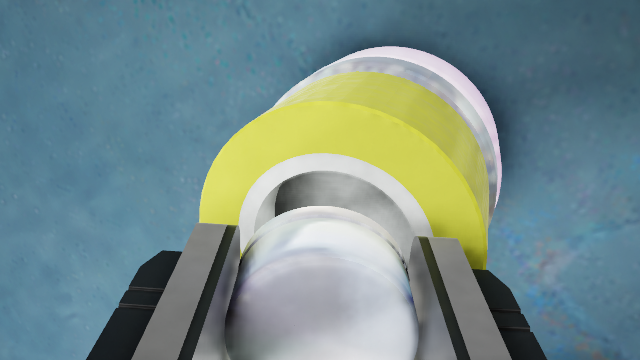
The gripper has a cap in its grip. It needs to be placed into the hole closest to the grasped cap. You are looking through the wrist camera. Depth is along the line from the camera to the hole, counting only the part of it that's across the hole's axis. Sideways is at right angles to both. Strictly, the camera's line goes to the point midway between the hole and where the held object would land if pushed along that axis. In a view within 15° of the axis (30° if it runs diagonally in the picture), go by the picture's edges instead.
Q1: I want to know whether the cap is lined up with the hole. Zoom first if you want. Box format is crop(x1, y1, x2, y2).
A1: crop(220, 50, 530, 360)
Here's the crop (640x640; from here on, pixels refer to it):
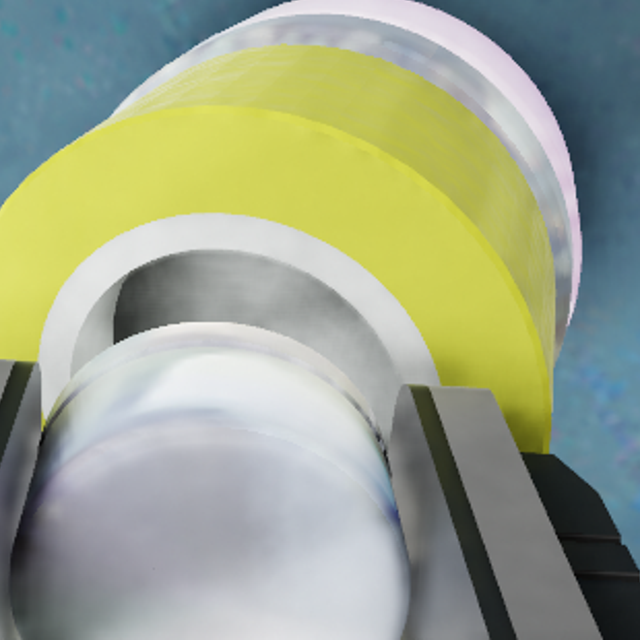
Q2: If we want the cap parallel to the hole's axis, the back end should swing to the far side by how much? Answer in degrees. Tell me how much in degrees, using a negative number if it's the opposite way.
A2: 7
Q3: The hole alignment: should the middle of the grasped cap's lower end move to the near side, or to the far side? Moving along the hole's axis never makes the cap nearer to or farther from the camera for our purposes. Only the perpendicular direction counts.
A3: near side
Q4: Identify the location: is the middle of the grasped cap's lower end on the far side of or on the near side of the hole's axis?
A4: far side
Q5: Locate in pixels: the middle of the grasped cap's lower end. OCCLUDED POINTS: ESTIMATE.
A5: (212, 467)
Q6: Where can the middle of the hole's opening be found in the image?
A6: (232, 408)
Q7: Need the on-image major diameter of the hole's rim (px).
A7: 348
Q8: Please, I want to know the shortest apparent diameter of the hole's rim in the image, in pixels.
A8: 291
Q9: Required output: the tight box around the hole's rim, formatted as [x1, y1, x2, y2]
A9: [71, 248, 407, 553]
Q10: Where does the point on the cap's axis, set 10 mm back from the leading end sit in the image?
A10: (210, 532)
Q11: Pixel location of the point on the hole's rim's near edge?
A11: (309, 269)
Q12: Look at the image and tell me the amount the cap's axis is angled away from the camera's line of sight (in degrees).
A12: 31
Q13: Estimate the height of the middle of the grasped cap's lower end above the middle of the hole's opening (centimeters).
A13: 0.58
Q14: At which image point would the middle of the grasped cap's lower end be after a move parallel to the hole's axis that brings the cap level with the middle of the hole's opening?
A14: (229, 436)
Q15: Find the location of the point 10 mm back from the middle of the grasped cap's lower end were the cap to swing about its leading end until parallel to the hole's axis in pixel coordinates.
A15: (178, 530)
